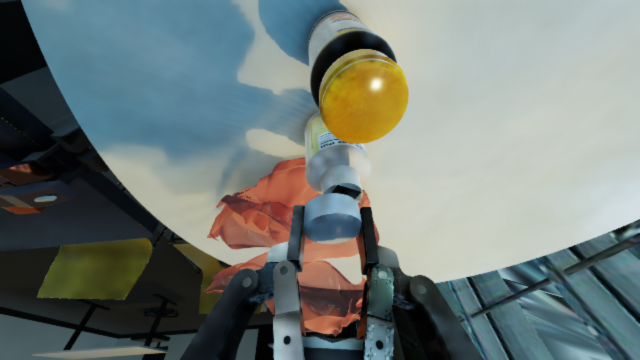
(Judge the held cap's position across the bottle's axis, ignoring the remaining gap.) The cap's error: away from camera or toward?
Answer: Toward the camera.
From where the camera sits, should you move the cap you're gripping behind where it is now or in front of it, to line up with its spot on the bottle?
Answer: Behind
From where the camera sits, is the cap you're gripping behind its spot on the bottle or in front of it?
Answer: In front
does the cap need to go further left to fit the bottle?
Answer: no
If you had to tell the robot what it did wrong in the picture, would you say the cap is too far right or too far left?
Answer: I'd say it's too far left.
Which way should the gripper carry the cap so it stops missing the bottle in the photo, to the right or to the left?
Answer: It should carry it to the right.
